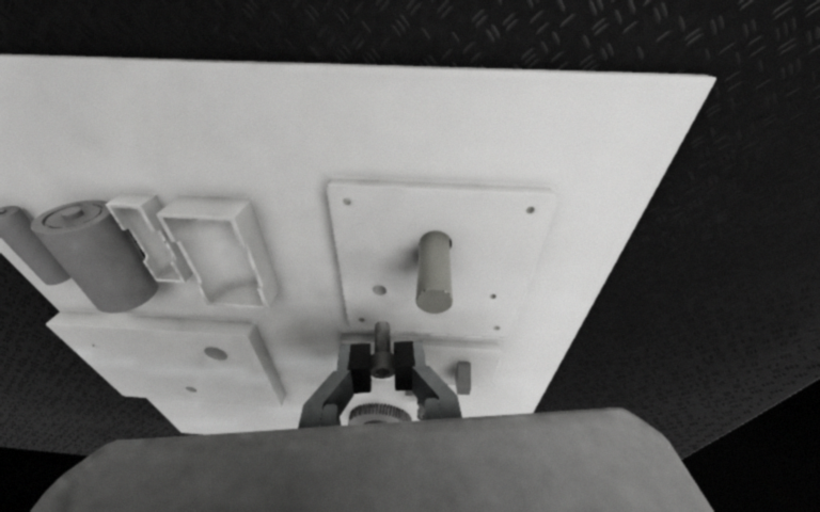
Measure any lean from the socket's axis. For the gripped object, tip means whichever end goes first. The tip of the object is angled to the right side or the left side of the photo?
It is angled to the left side.
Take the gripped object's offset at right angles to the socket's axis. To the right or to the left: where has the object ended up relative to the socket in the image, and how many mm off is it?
To the right, 5.4 mm
